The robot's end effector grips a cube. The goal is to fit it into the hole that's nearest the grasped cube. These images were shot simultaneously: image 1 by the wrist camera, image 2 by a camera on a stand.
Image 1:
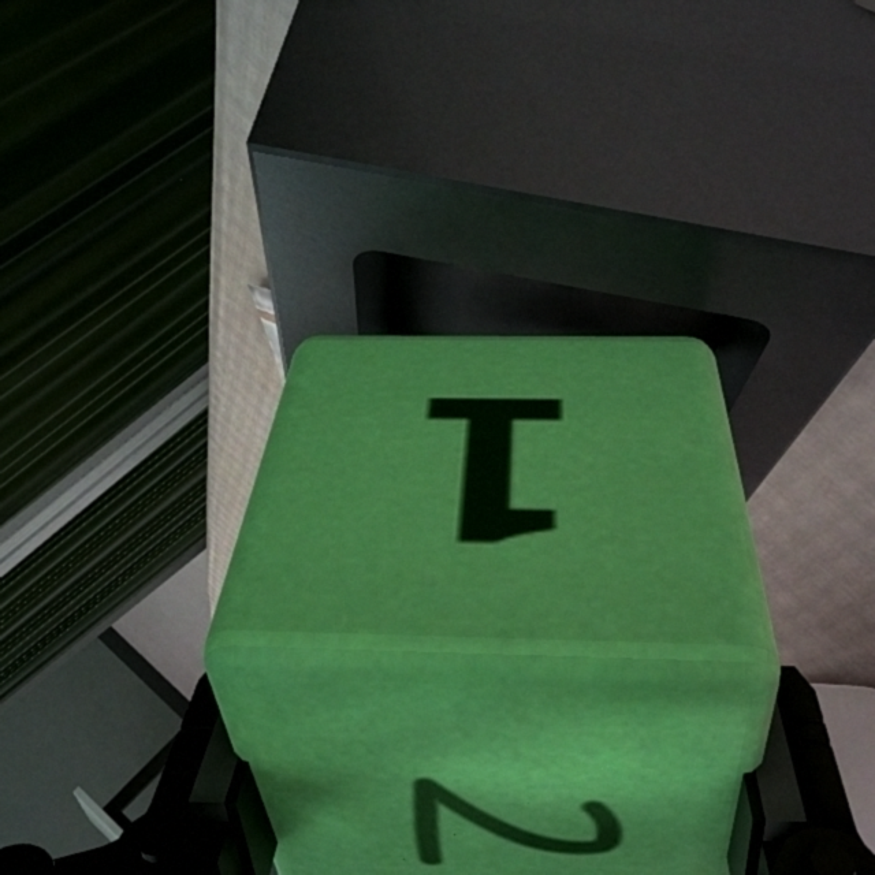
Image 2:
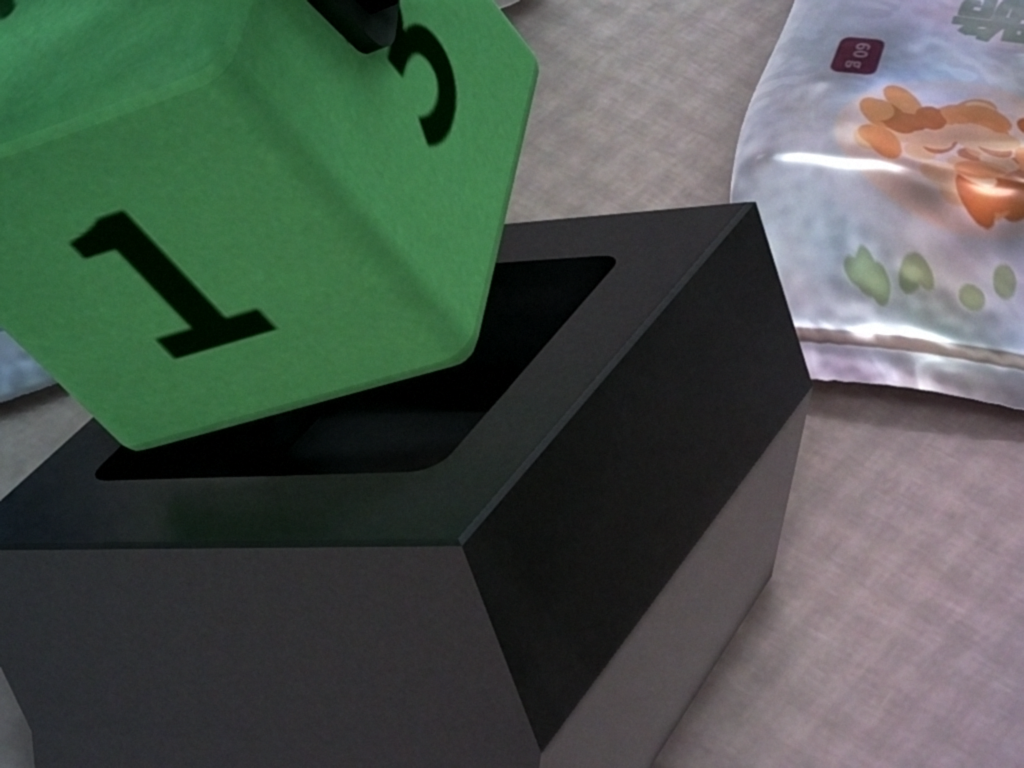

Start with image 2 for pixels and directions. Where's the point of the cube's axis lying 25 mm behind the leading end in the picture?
(254,161)
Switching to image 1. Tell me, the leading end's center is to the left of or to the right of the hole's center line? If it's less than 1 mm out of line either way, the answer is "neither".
left
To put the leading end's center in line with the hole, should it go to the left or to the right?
right
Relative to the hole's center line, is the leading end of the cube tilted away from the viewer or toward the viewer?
away
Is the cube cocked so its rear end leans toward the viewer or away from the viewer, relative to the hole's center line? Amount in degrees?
21 degrees toward
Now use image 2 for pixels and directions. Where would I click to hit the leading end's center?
(340,258)
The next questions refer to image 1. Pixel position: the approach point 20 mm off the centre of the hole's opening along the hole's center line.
(525,480)
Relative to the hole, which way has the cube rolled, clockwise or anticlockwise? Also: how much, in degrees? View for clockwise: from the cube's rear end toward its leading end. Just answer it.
9 degrees anticlockwise
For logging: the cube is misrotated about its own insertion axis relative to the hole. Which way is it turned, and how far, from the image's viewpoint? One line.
counterclockwise 9 degrees
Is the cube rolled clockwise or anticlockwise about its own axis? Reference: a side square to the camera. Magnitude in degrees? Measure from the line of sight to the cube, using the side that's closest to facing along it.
2 degrees anticlockwise
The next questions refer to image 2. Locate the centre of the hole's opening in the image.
(358,364)
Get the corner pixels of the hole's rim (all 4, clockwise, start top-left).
(75,481), (296,277), (634,249), (434,471)
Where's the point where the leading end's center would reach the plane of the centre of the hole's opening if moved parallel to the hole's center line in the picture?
(378,358)
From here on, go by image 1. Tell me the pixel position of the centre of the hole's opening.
(540,392)
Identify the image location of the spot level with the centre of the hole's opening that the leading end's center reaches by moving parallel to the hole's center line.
(522,393)
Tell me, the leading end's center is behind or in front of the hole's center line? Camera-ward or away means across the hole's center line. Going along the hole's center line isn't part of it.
behind
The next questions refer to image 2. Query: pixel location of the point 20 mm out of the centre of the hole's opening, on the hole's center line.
(319,262)
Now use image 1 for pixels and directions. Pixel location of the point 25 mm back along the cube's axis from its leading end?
(504,576)
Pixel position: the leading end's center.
(507,479)
